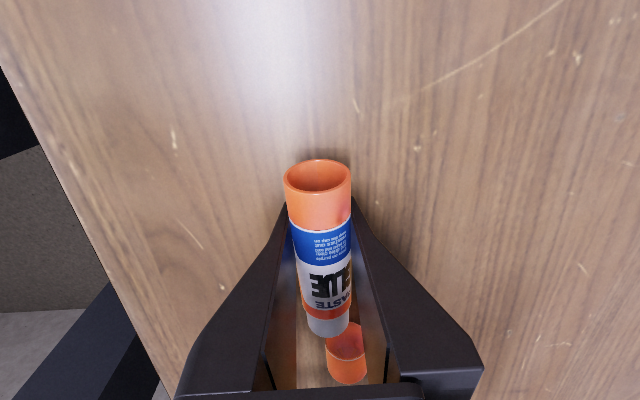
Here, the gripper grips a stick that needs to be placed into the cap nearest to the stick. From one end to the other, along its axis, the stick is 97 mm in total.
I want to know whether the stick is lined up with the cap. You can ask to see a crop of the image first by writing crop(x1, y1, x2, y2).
crop(210, 150, 430, 370)
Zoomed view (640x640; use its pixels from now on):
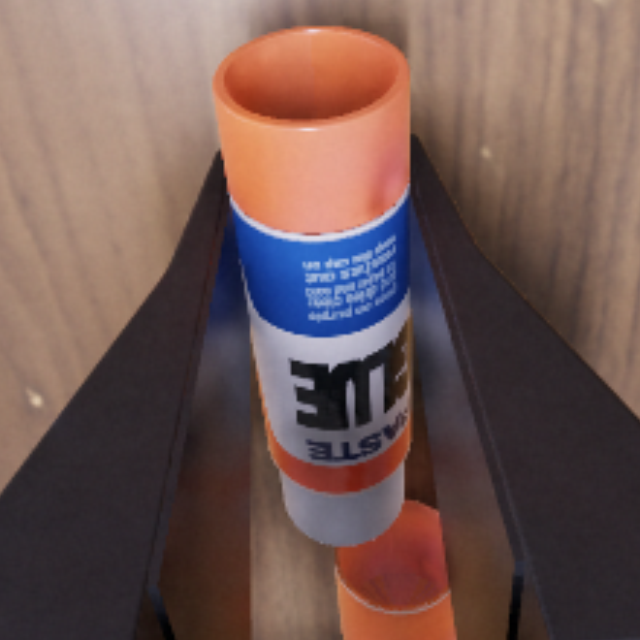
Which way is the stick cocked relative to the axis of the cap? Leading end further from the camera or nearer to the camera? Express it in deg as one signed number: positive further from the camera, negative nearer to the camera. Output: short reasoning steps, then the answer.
If it were straight, the stick would be seen about 40° from end-on
It's seen about 33° from end-on
Its rear end leans 40 - 33 = 7° nearer to the camera, so its leading end points further from the camera
Answer: +7
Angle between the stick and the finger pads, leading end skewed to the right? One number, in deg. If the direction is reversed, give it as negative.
-1
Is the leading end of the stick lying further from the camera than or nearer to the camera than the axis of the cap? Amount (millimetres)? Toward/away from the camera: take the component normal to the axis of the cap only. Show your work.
Leading end at (343, 488), cap at (397, 550)
Gap along the axis ≈ 23.1 mm
Pushed straight in, it lands at (349, 564)
Its miss has a component of 12.0 px nearer to the camera
Scale that way ≈ 4.18 px/mm
Offset = 12.0 / 4.18 = 2.9 mm
Answer: Nearer, 2.9 mm
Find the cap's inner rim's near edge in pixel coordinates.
(402, 606)
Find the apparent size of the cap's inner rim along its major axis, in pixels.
119 px
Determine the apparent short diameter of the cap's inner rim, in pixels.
103 px
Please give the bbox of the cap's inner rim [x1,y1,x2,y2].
[339, 502, 456, 605]
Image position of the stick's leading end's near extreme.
(345, 546)
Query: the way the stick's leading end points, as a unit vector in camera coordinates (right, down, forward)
[0.06, 0.81, 0.58]
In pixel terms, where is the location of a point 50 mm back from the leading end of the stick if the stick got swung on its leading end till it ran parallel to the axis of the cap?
(328, 287)
